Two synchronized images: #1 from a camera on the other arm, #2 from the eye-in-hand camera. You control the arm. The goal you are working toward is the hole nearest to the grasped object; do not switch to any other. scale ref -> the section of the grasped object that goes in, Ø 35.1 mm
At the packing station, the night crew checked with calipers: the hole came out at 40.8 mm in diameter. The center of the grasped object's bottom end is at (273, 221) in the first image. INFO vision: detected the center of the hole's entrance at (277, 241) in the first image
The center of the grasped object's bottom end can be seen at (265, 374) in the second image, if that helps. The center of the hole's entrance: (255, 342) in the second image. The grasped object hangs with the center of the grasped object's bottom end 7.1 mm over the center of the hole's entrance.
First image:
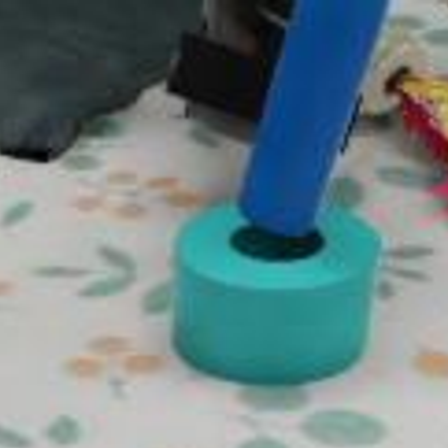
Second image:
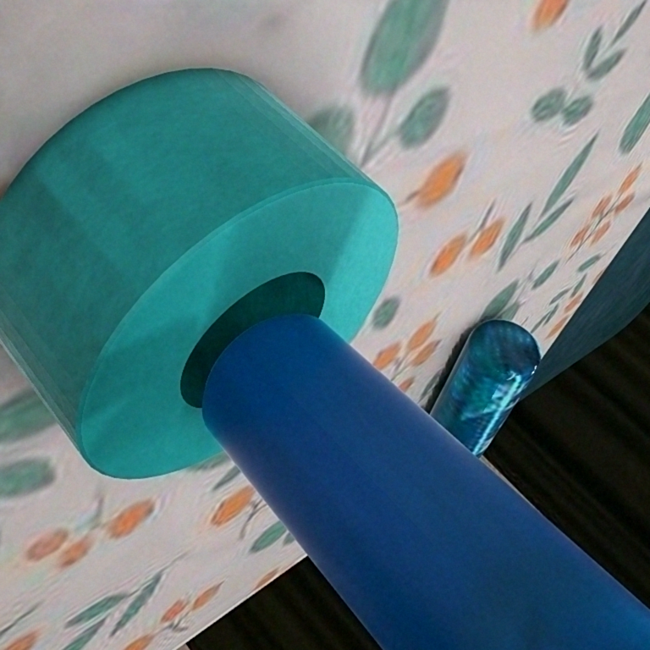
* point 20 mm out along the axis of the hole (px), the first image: (281, 190)
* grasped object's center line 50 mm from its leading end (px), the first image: (315, 88)
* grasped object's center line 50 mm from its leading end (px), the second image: (411, 527)
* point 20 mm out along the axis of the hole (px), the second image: (312, 404)
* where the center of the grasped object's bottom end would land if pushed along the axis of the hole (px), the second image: (246, 353)
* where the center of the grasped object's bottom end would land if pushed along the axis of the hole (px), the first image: (271, 238)

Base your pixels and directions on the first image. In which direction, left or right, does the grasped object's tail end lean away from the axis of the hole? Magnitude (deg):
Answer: right, 14.4 degrees

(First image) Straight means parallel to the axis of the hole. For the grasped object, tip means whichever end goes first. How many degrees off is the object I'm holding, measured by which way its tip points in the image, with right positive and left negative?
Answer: -14.4°

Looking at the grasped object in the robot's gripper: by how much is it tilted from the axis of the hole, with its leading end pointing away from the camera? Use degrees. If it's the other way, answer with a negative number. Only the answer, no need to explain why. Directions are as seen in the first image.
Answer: -6.8

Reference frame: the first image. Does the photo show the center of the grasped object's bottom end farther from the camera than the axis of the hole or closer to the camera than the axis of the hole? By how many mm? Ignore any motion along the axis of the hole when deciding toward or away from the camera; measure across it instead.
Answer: farther, 2.3 mm

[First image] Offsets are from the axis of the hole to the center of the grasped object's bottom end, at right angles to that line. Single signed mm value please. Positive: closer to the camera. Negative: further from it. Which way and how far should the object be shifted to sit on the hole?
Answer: 2.3

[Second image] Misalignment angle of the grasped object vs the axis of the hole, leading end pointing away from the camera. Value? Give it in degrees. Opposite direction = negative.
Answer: 15.8

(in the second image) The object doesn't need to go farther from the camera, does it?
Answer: No, it doesn't.

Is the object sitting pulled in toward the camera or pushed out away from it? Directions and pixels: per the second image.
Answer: Pushed out away from the camera, 1.0 mm.
